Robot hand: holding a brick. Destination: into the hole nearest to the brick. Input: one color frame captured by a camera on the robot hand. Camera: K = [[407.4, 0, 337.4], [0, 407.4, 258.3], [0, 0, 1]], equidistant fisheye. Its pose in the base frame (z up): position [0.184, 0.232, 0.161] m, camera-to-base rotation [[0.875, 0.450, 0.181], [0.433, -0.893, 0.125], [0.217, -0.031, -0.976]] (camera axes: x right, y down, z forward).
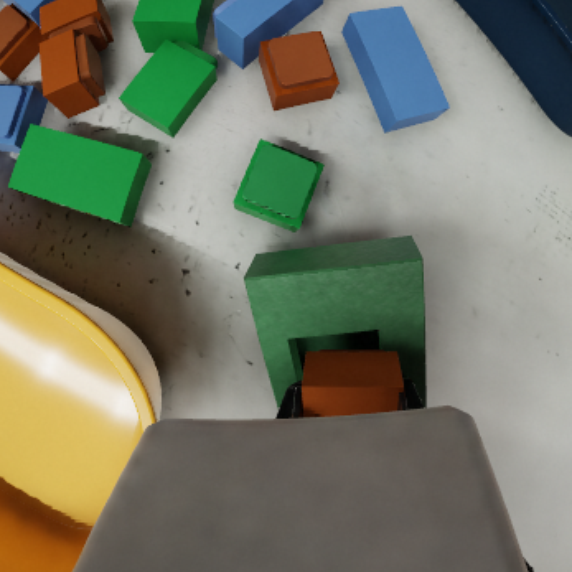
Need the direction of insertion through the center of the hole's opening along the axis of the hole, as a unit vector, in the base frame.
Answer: [0.00, 0.45, -0.89]
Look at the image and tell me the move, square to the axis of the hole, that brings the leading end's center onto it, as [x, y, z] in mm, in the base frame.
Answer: [-4.1, -1.7, -0.9]
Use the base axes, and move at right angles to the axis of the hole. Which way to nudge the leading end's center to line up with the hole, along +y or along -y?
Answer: -y
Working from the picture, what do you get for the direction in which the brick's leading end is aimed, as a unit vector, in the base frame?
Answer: [0.00, 0.46, -0.89]
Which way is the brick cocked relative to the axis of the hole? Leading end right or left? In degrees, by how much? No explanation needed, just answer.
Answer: Right, 1°
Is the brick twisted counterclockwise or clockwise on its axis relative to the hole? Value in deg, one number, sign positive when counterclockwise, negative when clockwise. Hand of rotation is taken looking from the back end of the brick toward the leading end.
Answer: -7
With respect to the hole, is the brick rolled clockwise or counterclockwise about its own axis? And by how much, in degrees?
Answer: Clockwise, 7°
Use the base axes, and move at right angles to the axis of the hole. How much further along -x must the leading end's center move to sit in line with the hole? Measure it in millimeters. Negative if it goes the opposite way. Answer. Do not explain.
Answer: 4.1
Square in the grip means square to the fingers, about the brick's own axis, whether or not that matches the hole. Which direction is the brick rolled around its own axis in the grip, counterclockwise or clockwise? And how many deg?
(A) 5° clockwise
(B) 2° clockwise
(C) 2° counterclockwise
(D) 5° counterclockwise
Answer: A
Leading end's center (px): (350, 377)
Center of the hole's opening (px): (338, 371)
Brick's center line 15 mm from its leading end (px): (351, 404)
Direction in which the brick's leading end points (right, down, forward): [0.01, -0.39, 0.92]
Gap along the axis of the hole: 3.6 mm
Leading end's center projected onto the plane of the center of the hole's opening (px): (350, 371)
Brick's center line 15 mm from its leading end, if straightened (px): (351, 403)
